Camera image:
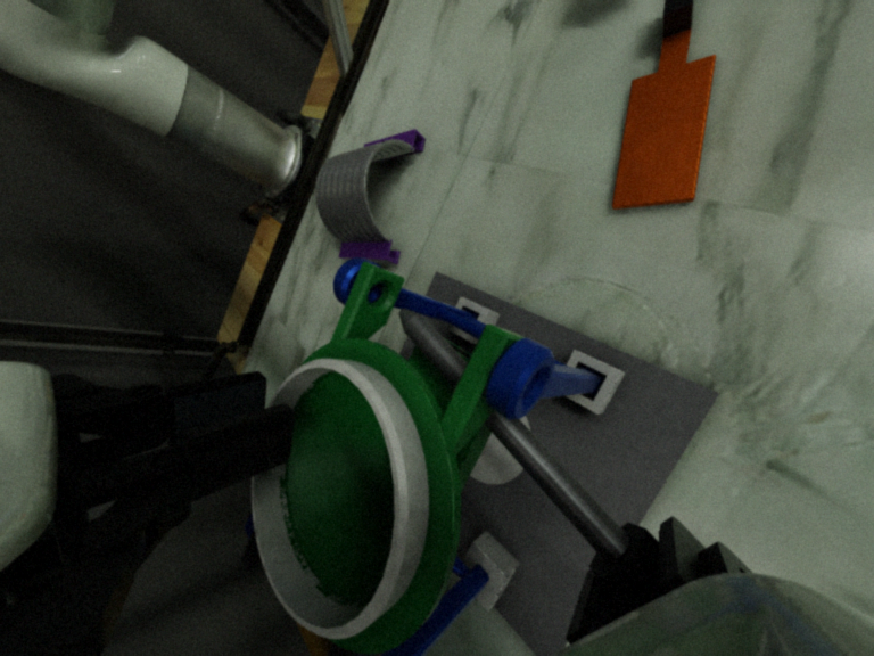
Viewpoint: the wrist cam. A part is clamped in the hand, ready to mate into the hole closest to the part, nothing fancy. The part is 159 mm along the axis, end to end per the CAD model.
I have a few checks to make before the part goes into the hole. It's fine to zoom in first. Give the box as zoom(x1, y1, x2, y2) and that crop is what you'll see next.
zoom(350, 250, 470, 370)
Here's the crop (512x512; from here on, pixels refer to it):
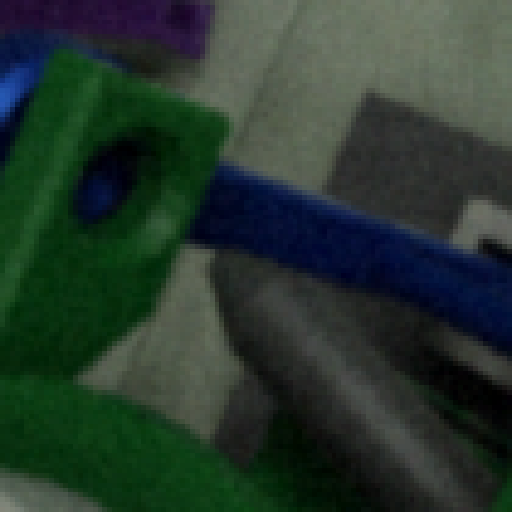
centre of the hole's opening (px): (131, 197)
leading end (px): (220, 258)
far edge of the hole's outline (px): (174, 222)
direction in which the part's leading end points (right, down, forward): [-0.64, -0.68, 0.37]
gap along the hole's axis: 0.012 m
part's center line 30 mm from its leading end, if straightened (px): (405, 368)
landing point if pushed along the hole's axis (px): (157, 221)
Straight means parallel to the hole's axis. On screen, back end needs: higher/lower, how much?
Higher, 15.2°
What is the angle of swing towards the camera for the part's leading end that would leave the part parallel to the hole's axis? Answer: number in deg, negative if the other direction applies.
-13.3
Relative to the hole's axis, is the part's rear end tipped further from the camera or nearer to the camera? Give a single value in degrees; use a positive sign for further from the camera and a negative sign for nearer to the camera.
13.3
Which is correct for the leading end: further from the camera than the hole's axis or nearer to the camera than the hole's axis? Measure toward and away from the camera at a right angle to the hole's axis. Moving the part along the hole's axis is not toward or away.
further
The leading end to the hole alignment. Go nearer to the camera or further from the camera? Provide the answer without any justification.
nearer
